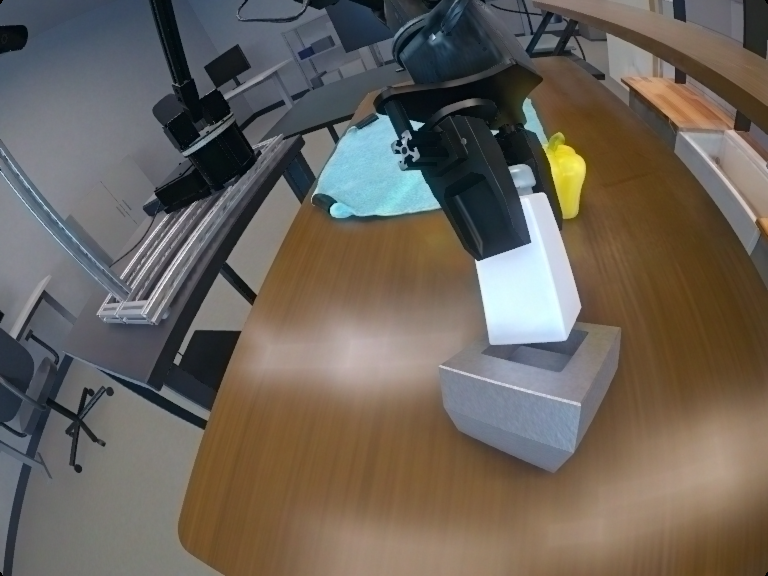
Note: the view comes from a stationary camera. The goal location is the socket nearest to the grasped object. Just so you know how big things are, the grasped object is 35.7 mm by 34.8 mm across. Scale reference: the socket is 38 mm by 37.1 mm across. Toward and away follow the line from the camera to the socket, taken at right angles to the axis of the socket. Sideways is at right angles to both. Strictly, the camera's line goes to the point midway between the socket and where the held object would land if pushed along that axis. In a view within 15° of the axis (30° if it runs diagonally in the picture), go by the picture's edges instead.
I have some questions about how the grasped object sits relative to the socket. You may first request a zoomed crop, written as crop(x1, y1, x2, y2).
crop(440, 220, 650, 430)
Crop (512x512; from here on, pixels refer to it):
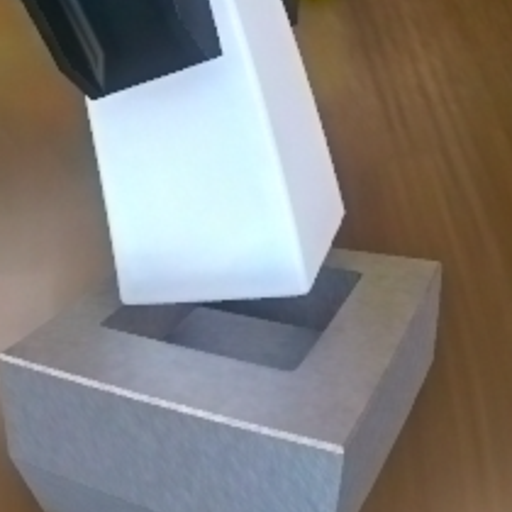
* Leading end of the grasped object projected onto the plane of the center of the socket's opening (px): (240, 283)
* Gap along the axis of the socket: 4.6 mm
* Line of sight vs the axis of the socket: 63 degrees
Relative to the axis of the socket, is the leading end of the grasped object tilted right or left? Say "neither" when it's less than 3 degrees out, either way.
Right
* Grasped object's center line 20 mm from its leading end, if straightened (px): (235, 153)
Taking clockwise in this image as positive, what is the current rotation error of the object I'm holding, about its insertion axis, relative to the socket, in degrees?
-7°
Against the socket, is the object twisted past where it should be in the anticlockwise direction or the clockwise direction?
anticlockwise
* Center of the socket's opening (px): (237, 299)
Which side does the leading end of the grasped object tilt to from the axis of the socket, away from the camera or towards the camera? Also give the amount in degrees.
3 degrees towards
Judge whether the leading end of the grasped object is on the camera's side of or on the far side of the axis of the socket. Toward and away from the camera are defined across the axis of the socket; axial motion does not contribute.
Far side
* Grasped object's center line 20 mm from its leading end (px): (215, 155)
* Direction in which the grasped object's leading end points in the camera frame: [0.32, 0.94, 0.11]
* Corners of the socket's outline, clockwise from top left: (94, 327), (195, 246), (365, 270), (294, 372)
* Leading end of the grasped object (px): (240, 260)
